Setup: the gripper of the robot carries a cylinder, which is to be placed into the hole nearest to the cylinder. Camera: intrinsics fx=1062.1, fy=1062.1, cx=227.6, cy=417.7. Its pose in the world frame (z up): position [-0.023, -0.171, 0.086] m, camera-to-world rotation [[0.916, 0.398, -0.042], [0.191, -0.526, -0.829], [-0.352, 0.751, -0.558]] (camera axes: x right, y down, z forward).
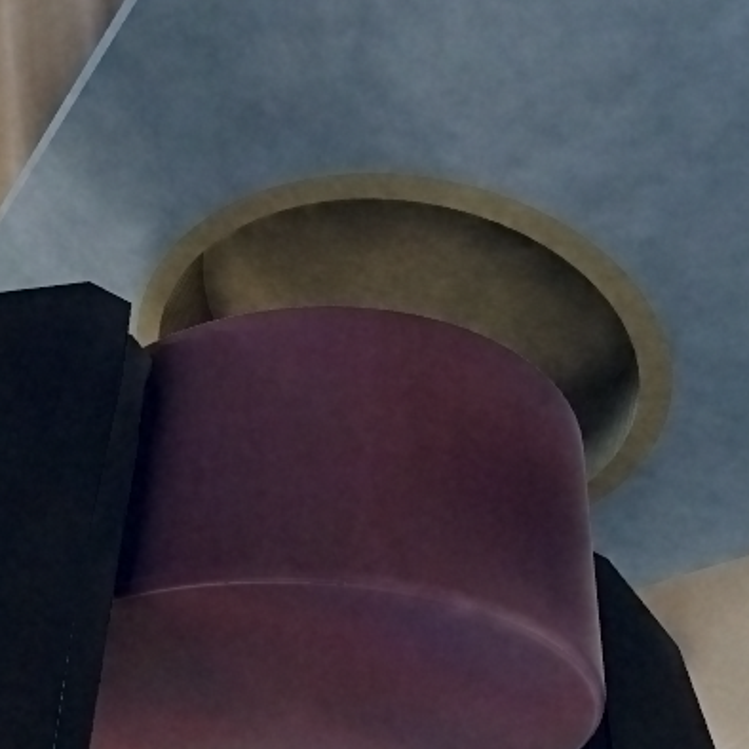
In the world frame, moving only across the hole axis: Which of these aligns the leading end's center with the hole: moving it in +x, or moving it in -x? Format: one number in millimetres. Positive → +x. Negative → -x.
3
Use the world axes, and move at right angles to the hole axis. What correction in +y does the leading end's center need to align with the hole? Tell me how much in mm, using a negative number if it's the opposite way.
-3
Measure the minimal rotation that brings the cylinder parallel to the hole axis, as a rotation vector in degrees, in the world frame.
[2, -14, 0]
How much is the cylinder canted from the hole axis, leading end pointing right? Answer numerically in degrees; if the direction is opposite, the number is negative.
-14
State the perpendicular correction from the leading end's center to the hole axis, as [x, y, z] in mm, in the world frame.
[3.0, -3.4, 0.0]
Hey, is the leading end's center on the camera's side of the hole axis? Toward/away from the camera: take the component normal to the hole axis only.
yes
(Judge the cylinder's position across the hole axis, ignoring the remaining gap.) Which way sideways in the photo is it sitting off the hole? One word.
left
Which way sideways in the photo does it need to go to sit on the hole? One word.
right
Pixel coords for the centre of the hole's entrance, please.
(374, 391)
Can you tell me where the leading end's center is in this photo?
(299, 485)
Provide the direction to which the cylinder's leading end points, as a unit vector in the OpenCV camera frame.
[0.12, -0.80, 0.59]
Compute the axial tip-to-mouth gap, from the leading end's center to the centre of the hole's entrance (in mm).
13
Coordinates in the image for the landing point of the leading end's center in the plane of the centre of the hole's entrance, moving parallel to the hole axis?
(352, 352)
